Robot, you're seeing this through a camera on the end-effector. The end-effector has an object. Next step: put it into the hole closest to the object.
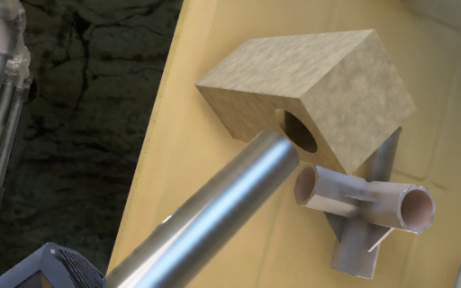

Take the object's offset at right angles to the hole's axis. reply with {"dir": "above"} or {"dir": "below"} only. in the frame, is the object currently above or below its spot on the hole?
{"dir": "below"}
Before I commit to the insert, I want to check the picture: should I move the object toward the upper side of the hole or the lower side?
Move it toward the upper side in the picture.
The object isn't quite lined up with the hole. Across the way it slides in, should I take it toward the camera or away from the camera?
away
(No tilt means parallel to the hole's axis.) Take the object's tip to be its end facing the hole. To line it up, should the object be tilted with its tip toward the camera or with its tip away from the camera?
Tilt it 19° with its tip toward the camera.
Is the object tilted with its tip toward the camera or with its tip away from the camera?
It's tilted 19° with its tip away from the camera.
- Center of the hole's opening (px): x=295, y=131
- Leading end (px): x=277, y=150
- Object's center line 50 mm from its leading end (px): x=198, y=230
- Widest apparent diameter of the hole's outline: 58 px
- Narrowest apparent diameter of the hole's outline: 20 px
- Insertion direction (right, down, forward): [0.72, -0.65, 0.23]
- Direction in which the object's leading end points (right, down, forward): [0.63, -0.57, 0.53]
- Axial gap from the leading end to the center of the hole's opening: 12.7 mm
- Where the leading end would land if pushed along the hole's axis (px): x=299, y=131
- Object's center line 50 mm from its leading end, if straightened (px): x=188, y=234
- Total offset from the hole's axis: 2.9 mm
